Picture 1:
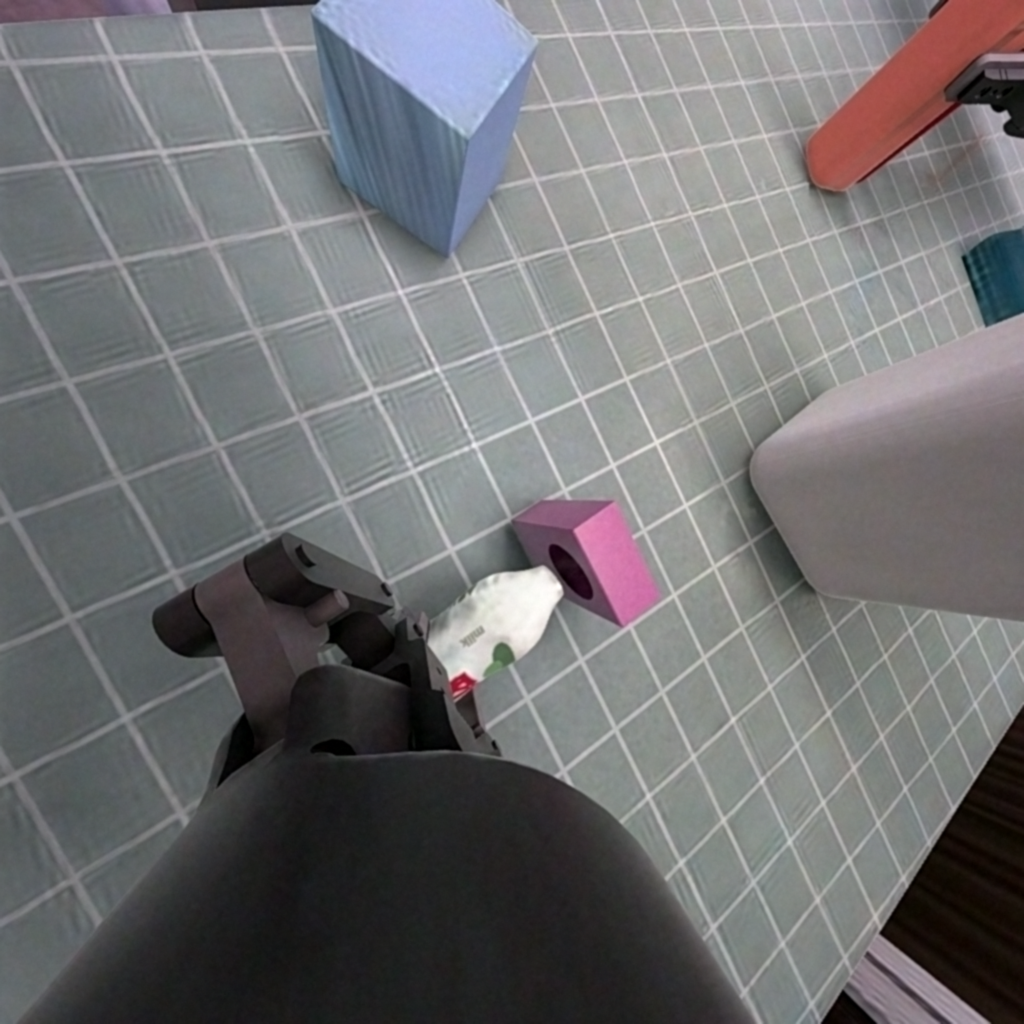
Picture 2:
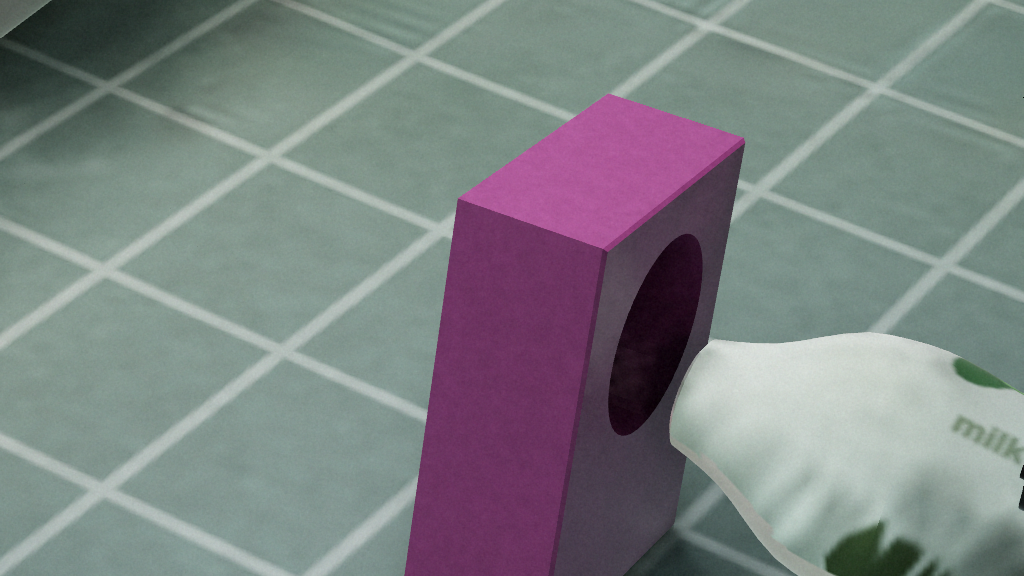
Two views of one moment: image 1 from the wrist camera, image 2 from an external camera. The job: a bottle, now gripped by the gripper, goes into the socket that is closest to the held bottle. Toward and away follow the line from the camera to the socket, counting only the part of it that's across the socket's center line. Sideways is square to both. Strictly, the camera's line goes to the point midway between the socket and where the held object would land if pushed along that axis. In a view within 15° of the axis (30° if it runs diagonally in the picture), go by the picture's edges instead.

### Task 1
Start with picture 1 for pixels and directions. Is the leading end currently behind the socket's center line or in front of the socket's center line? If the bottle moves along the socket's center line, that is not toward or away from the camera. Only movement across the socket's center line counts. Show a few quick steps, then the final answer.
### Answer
Picture 1: leading end at (553, 579), socket at (569, 571)
Picture 2: leading end at (690, 390), socket at (656, 335)
Let g be the gap along the axis, d the offset away from picture 1's camera, and s the offset downward in picture 1
s ≈ -1.8 mm
In picture 1 it looks 8.4 mm out along the axis: 0.94 g + 0.33 d = 8.4
In picture 2 it looks 6.1 mm across the axis (down is positive): 0.57 d - 0.82 s = 6.1
Solving: g = 6.1 mm, d = 8.1 mm
Final answer: Behind

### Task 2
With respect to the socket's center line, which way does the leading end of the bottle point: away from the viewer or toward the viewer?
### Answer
Toward
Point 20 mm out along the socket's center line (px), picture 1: (536, 596)
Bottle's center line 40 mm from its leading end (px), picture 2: (940, 494)
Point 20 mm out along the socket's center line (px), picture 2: (780, 379)
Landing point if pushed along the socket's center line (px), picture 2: (653, 377)
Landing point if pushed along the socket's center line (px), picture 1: (563, 572)

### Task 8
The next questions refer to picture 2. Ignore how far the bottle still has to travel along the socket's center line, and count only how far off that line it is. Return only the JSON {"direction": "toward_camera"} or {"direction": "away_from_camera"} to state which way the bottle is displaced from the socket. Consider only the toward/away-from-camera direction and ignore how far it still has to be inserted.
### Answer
{"direction": "away_from_camera"}
